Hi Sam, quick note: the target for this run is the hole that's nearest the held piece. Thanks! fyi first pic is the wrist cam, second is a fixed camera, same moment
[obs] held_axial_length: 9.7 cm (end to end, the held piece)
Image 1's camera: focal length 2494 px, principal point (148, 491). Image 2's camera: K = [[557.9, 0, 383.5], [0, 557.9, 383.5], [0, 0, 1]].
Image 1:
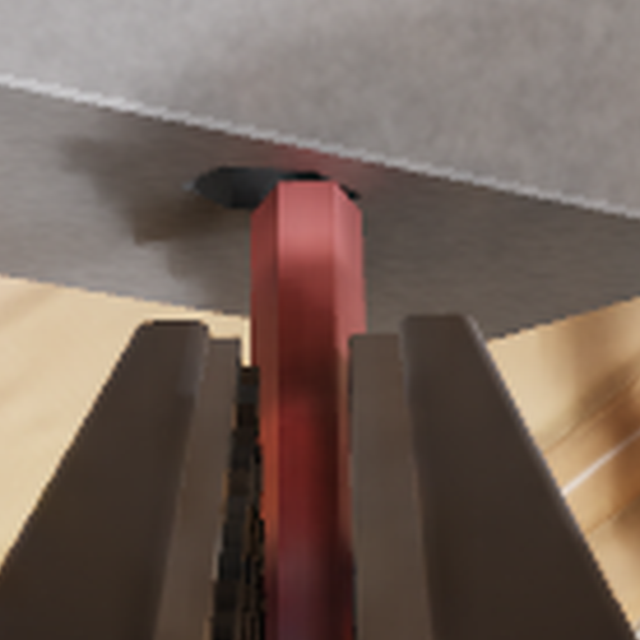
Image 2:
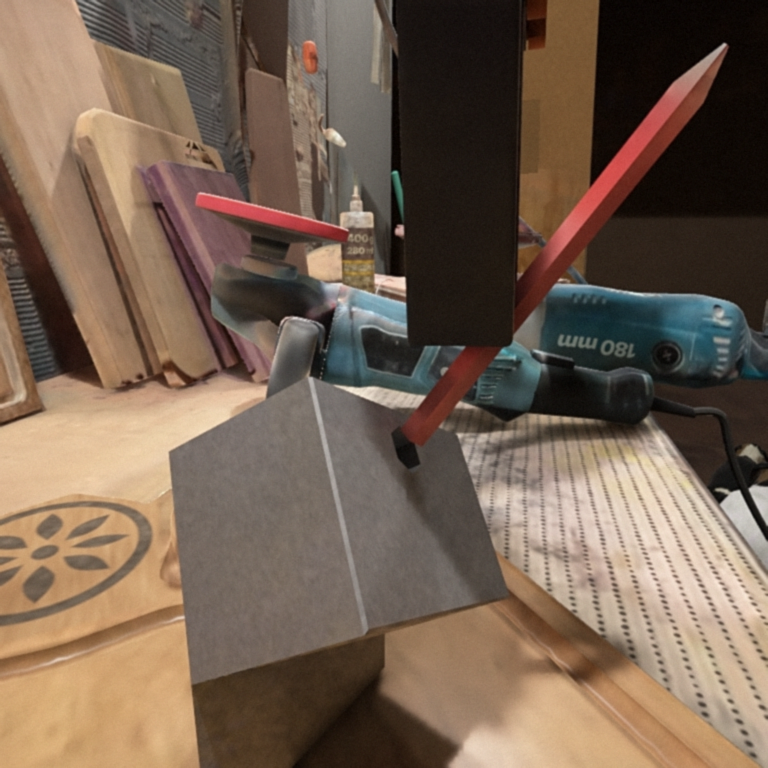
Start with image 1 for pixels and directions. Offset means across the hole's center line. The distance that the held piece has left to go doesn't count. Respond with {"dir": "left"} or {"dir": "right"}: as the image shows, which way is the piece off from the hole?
{"dir": "right"}

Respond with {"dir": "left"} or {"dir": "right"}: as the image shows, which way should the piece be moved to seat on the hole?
{"dir": "left"}

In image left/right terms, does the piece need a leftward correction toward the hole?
Yes

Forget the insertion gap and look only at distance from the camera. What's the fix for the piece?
Move it away from the camera.

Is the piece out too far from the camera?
No

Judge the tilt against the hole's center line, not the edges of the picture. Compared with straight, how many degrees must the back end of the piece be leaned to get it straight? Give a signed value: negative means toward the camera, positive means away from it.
+25°

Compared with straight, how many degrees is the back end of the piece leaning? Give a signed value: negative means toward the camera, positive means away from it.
-25°

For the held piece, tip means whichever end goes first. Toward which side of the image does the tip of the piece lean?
Left

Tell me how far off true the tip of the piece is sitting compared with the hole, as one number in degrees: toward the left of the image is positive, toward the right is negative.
3°

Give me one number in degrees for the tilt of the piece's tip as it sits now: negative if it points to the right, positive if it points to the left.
+3°
